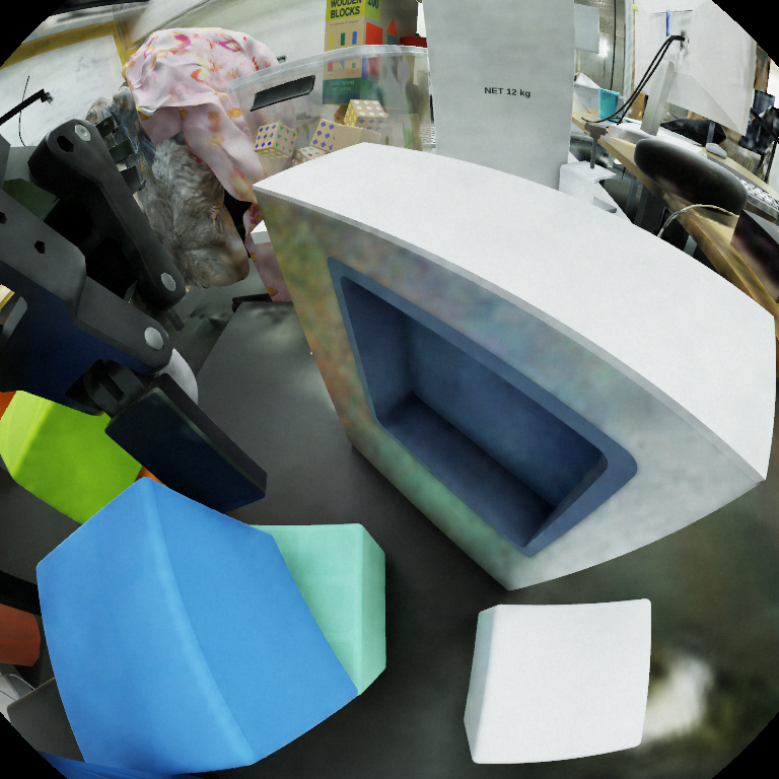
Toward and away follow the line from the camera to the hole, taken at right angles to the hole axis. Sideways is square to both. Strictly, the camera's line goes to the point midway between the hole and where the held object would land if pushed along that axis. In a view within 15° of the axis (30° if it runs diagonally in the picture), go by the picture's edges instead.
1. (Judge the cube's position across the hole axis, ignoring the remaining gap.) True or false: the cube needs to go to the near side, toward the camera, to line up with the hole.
True
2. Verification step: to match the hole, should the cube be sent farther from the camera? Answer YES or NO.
NO
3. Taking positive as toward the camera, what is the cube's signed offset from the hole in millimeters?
-6.6 mm
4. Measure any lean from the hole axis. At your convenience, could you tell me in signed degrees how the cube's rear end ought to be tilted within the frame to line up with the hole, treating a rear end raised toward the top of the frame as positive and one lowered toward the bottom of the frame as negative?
-8°
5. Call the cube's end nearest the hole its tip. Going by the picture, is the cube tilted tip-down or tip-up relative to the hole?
tip-down
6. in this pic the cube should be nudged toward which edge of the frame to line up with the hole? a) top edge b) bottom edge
a
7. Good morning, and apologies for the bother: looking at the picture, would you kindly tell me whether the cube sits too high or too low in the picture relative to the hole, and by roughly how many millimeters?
Too low, by 3.5 mm
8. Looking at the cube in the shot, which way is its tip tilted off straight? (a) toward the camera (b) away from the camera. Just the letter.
a
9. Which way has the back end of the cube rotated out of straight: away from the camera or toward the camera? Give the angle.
Away from the camera, 10°
